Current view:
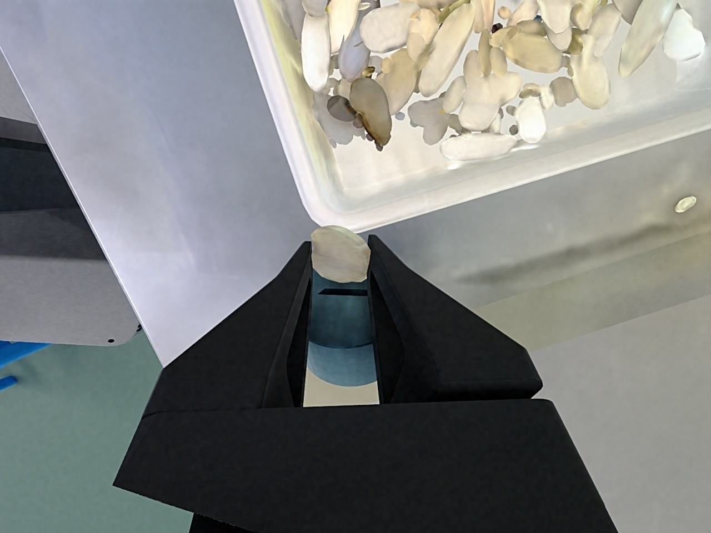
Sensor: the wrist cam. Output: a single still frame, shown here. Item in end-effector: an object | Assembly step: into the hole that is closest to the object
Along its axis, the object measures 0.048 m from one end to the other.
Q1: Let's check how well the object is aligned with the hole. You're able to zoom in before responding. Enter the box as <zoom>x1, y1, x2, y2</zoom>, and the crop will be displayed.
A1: <zoom>260, 170, 430, 340</zoom>
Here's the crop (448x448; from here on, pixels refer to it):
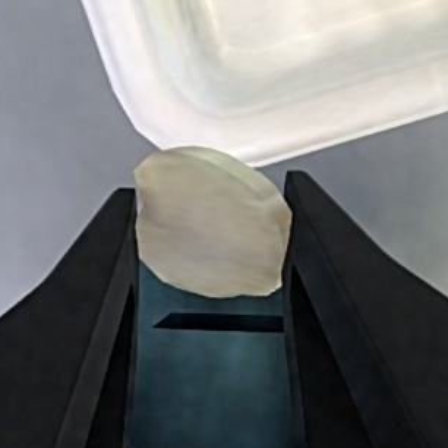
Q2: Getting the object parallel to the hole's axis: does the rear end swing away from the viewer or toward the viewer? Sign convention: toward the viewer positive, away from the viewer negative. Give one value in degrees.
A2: -22
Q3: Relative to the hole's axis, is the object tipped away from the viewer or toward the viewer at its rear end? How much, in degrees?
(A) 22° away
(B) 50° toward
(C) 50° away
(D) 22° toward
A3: D
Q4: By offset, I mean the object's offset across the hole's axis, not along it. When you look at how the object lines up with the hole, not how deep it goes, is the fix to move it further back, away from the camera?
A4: No
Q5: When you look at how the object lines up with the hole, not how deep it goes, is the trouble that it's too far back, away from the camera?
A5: Yes
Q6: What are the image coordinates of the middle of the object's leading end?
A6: (223, 293)
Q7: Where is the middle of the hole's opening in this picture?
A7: (229, 322)
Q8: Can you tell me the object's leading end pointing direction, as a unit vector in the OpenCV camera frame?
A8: [0.05, 0.42, 0.91]
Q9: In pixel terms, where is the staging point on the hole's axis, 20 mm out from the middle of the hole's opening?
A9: (218, 237)
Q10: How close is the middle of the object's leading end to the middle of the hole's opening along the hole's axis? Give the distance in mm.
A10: 2.3 mm
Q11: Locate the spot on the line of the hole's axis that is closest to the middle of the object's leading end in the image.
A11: (228, 313)
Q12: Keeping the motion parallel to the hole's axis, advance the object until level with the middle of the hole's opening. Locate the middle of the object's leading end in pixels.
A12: (224, 302)
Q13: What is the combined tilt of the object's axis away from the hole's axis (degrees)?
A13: 22
